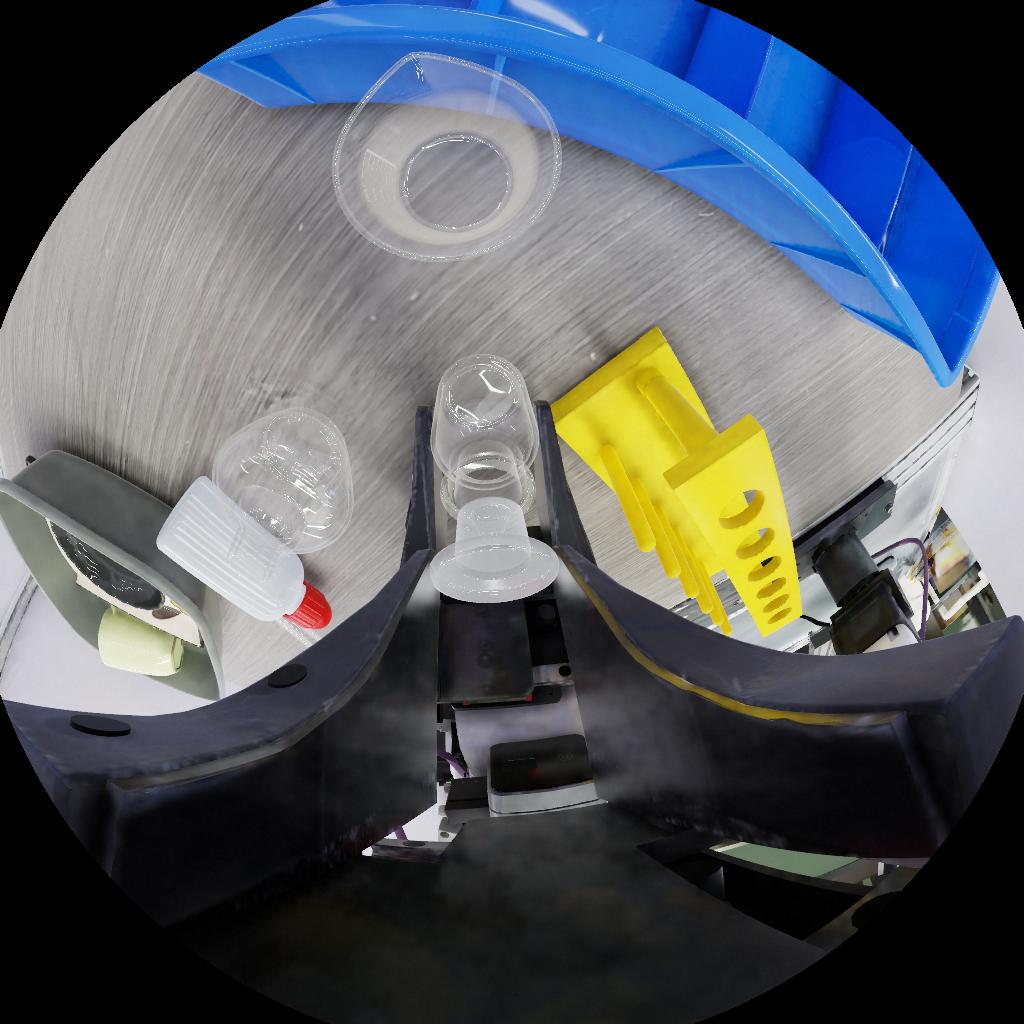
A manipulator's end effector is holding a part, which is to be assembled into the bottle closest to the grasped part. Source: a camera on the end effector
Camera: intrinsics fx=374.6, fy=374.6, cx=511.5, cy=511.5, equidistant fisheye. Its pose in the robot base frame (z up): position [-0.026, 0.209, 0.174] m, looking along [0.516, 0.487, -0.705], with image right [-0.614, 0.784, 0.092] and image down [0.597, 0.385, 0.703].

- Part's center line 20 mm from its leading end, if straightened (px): (493, 566)
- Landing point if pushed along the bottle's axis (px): (488, 496)
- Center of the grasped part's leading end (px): (490, 516)
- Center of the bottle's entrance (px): (488, 496)
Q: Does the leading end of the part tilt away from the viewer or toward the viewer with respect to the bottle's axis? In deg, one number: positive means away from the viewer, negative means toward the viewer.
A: -9.3
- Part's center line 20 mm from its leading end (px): (494, 571)
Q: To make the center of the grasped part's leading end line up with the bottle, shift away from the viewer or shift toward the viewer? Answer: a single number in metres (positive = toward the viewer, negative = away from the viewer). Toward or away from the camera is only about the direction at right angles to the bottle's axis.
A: 0.0001
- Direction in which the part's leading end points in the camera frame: [-0.09, -0.81, 0.58]
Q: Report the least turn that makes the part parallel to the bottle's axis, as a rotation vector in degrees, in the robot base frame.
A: [6, -7, 0]
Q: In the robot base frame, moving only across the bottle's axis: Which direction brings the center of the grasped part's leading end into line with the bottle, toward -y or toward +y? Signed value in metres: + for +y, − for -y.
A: -0.0002
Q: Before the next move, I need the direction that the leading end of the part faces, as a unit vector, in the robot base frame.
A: [-0.13, -0.10, -0.99]
